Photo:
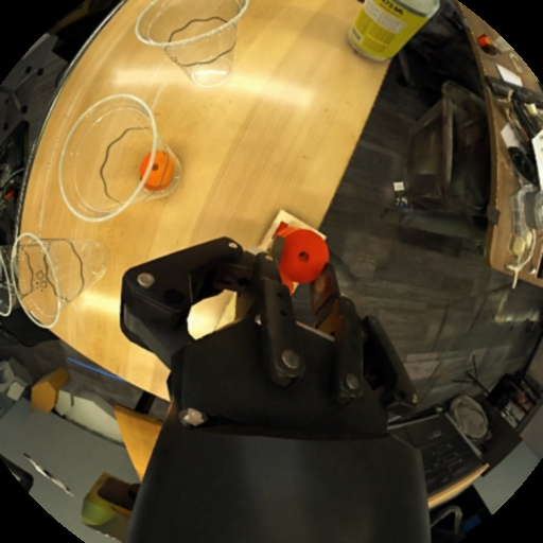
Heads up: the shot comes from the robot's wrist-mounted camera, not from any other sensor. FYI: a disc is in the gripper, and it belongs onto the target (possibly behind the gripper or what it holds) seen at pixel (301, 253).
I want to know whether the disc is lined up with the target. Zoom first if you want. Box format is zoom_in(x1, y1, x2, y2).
zoom_in(250, 210, 360, 320)
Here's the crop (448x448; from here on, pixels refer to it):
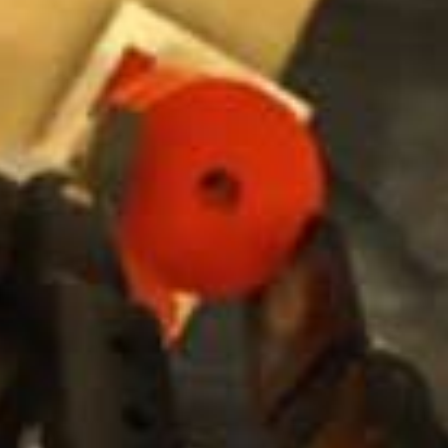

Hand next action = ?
Tilt the disc's tail end 2° to the left and 4° toward the bottom of the picture, pivoting on its leading end. Move the disc 3.8 mm to the right and 1.5 mm toward the bottom of the picture. Then slide it straight on.

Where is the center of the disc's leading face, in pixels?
[204, 182]

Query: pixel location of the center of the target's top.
[208, 175]

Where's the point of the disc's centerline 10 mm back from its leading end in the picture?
[217, 189]

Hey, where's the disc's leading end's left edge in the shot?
[99, 183]

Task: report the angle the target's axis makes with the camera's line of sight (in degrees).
14°

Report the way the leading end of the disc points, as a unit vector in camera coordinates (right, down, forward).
[-0.09, -0.17, 0.98]

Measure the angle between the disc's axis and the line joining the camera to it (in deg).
14°

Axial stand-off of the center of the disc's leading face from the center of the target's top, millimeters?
Unclear when looking along the axis: about 6 to 25 mm. A look from the side would settle it.

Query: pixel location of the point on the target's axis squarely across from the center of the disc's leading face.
[225, 191]

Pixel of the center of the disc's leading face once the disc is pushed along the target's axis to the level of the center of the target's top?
[189, 167]
